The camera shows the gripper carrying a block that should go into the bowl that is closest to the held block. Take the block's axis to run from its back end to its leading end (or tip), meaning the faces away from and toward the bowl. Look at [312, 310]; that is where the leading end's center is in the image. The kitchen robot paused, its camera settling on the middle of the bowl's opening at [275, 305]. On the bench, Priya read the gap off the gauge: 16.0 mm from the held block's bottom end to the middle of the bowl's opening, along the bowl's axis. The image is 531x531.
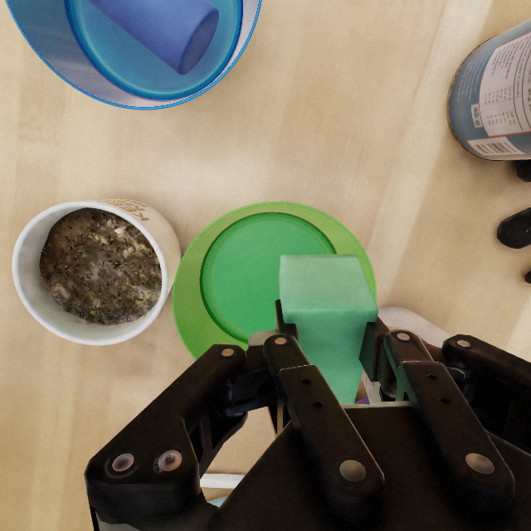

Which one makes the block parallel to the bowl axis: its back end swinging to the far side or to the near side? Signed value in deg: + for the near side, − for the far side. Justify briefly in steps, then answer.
If it were straight, the block would be seen about 25° from end-on
It's seen about 45° from end-on
Its back end leans 45 - 25 = 20° to the far side, so its leading end points to the near side
=> +20
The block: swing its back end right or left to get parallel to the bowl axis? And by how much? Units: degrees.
7 deg right
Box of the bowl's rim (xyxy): [174, 203, 374, 391]
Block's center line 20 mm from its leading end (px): [317, 338]
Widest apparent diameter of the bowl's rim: 201 px
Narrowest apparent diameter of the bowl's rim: 186 px
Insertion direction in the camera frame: [-0.04, -0.27, 0.96]
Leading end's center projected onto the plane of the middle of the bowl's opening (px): [307, 299]
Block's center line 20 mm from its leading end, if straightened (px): [319, 326]
